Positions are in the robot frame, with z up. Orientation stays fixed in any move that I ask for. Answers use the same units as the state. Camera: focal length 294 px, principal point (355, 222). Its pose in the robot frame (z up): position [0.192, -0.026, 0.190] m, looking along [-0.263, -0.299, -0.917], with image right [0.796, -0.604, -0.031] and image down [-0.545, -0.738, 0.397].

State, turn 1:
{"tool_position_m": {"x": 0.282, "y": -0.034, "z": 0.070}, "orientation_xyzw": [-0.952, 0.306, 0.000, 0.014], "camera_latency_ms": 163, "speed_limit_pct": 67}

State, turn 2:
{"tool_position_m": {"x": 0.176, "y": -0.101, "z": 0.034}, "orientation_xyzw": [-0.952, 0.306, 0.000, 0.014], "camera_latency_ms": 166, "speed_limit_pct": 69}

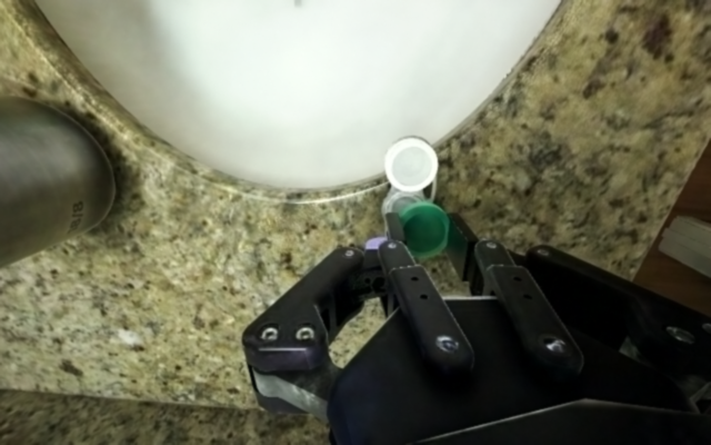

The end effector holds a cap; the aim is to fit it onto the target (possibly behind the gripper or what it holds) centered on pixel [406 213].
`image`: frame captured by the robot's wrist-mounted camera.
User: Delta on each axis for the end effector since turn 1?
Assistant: {"x": -0.106, "y": -0.067, "z": -0.036}
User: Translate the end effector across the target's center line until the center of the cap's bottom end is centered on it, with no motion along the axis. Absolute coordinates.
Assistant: {"x": 0.172, "y": -0.097, "z": 0.034}
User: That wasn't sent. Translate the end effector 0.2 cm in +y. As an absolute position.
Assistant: {"x": 0.176, "y": -0.099, "z": 0.034}
